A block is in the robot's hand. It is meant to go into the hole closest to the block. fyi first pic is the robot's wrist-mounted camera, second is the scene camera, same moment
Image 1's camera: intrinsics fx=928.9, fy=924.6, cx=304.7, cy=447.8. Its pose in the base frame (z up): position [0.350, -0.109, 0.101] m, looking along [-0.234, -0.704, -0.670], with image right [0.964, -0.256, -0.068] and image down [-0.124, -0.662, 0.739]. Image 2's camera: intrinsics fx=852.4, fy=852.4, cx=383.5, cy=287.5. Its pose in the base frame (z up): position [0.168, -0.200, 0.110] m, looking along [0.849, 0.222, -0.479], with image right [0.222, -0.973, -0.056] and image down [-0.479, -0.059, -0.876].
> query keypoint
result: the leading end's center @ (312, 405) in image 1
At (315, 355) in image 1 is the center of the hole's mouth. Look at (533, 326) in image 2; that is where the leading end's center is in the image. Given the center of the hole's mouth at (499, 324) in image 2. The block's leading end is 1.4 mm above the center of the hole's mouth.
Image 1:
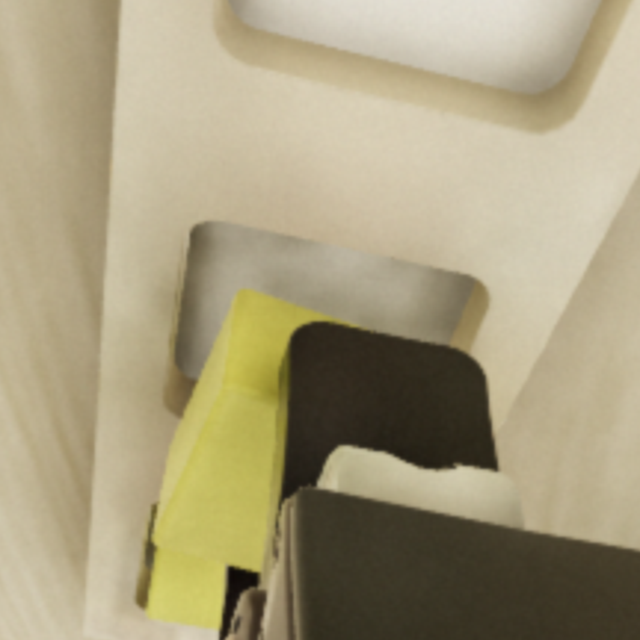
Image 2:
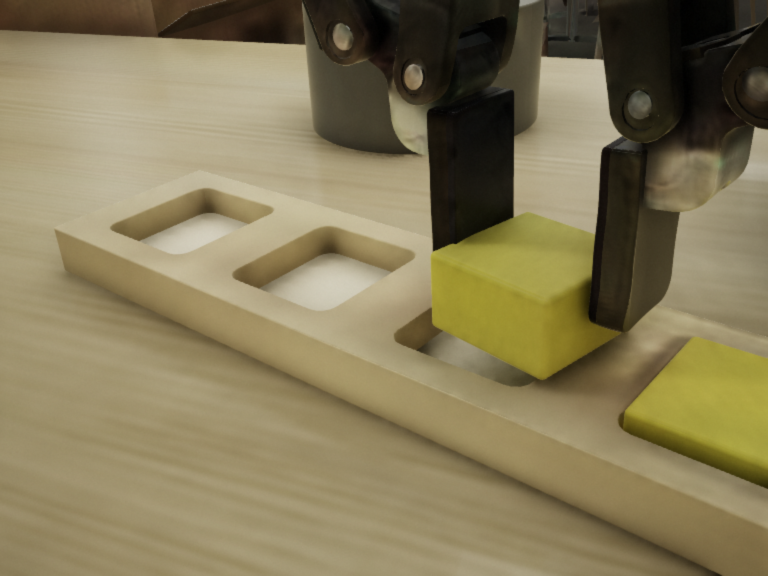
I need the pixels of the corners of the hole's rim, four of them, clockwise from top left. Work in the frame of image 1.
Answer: (186, 213), (501, 281), (415, 466), (159, 417)
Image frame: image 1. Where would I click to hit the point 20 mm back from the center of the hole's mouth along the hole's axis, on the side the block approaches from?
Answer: (304, 476)
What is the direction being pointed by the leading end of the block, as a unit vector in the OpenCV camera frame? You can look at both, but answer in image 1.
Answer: [0.05, -0.74, 0.68]
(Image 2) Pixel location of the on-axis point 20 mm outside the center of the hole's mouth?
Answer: (500, 240)
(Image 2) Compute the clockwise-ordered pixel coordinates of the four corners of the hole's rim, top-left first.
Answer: (385, 338), (481, 271), (610, 311), (522, 391)
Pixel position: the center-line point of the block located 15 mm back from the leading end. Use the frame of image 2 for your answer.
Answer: (535, 261)
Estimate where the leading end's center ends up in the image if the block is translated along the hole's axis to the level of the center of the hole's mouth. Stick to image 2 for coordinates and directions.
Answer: (532, 331)
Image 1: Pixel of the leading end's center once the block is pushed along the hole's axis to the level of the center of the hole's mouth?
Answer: (313, 397)
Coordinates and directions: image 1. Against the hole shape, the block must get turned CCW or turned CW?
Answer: CCW
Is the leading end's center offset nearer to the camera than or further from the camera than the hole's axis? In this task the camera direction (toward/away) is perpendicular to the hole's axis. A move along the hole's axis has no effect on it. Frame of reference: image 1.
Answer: Further
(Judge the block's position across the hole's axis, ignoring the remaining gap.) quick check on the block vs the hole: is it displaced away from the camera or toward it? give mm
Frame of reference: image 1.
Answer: away from the camera, 7.5 mm
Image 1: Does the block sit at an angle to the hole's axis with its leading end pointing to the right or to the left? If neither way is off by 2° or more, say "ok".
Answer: ok
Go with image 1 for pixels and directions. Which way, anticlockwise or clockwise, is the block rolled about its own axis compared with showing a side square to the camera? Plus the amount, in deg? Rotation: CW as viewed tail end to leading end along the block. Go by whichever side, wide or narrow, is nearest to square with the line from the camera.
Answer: Clockwise, 20°
